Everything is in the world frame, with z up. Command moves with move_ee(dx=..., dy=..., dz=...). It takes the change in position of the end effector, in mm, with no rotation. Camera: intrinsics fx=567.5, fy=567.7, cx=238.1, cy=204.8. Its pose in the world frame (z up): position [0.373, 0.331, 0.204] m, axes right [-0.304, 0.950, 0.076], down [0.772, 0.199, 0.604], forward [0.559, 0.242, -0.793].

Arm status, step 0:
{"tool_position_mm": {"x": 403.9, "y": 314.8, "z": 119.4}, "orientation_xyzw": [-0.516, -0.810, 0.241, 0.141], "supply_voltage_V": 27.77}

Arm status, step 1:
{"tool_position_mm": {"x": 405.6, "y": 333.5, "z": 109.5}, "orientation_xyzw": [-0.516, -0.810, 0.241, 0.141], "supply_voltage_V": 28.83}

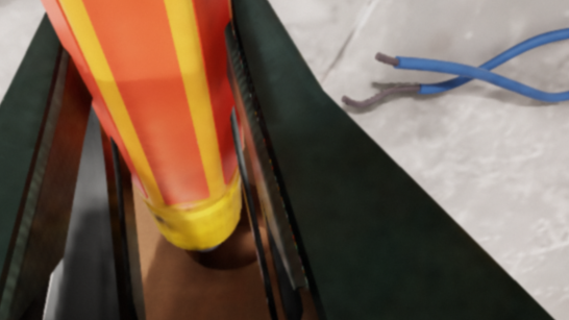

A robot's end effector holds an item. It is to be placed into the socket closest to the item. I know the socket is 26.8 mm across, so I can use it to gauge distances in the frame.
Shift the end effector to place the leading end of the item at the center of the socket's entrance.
move_ee(dx=-2.7, dy=5.9, dz=-2.7)

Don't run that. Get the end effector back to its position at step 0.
move_ee(dx=-1.7, dy=-18.7, dz=9.9)

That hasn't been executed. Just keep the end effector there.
move_ee(dx=0.0, dy=0.0, dz=0.0)
